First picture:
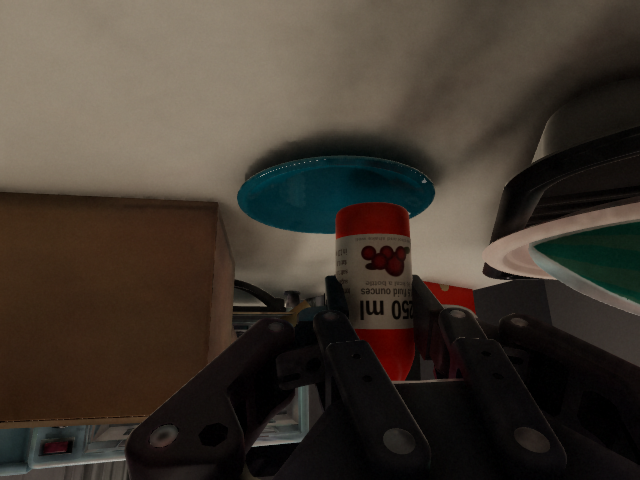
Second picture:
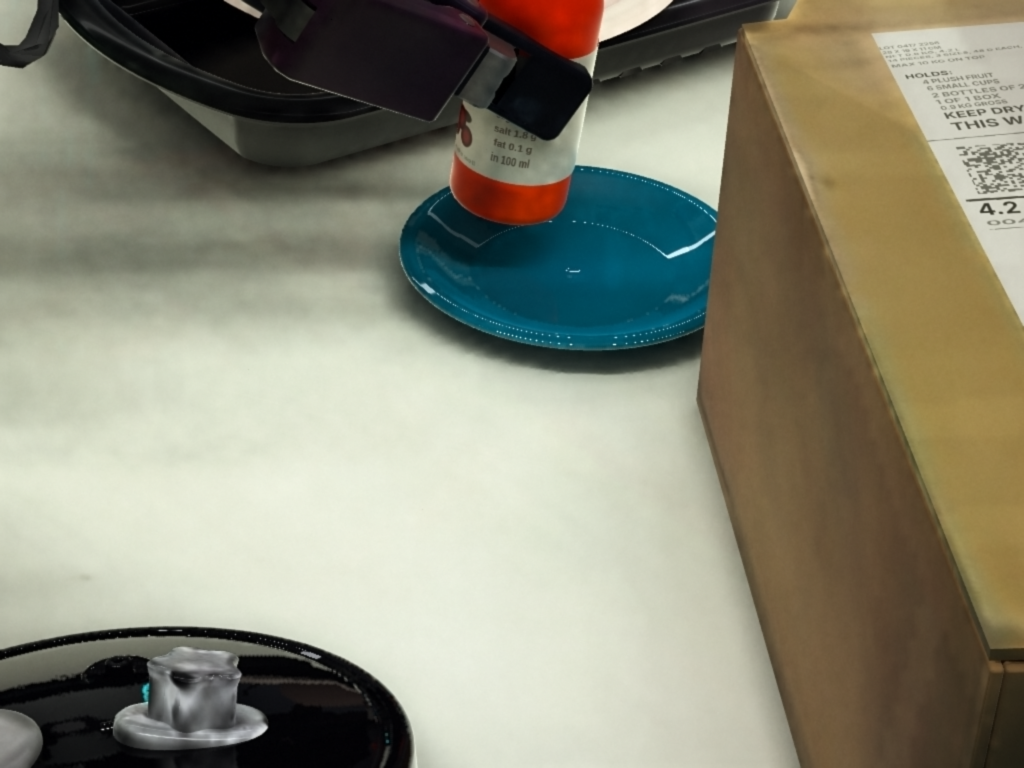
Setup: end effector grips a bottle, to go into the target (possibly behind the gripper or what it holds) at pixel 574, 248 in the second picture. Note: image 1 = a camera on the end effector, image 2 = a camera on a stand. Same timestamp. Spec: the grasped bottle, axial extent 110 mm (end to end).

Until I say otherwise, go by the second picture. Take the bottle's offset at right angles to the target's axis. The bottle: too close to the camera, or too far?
Too far
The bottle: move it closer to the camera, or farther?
Closer
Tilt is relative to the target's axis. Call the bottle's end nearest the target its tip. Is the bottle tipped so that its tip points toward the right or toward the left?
Its tip points toward the left.
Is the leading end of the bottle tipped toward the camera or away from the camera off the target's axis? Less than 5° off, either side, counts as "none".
none
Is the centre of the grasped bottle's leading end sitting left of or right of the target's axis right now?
left
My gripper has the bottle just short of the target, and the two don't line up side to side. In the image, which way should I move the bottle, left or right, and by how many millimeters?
Right, 20 mm
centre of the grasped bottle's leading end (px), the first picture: [371, 209]
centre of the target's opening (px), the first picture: [335, 206]
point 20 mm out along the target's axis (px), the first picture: [336, 244]
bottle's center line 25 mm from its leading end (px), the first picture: [373, 263]
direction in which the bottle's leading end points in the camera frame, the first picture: [0.00, -0.98, 0.18]
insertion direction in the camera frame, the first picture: [-0.01, -0.96, 0.28]
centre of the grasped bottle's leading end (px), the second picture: [506, 200]
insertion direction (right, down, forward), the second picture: [-0.05, 0.83, 0.56]
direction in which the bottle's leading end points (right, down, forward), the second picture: [-0.16, 0.83, 0.54]
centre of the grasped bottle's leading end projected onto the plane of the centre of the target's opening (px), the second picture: [505, 224]
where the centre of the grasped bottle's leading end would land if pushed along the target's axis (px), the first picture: [370, 194]
